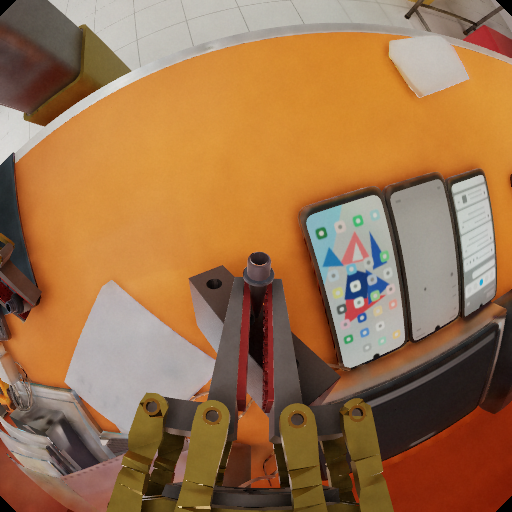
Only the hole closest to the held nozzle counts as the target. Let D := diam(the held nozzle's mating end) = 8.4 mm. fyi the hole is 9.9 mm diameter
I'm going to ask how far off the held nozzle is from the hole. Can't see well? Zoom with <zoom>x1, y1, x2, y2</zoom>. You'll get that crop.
<zoom>200, 250, 300, 350</zoom>
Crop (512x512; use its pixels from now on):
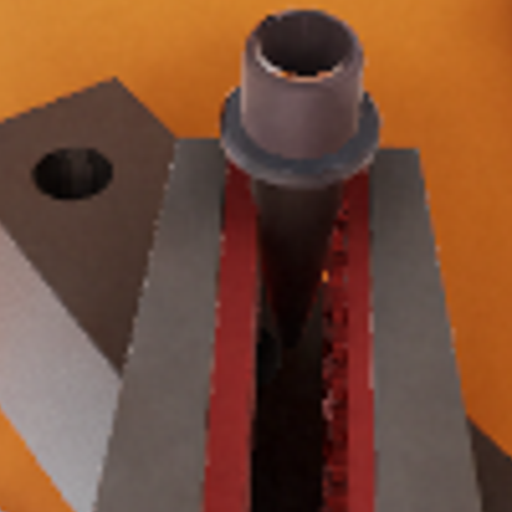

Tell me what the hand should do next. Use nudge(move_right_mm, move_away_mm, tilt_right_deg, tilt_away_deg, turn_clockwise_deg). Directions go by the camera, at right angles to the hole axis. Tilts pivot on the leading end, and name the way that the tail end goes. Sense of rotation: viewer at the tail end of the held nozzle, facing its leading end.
nudge(-5.6, -0.4, 1, 7, 0)
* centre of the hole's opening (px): (235,355)
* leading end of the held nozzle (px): (289,340)
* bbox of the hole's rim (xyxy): [188, 320, 283, 392]
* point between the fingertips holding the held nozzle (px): (293,248)
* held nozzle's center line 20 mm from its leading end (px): (295,219)
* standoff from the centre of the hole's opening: 2.5 mm
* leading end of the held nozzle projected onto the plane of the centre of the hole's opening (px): (288,355)
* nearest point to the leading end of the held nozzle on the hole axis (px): (235,340)
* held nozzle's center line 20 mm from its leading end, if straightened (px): (298,199)
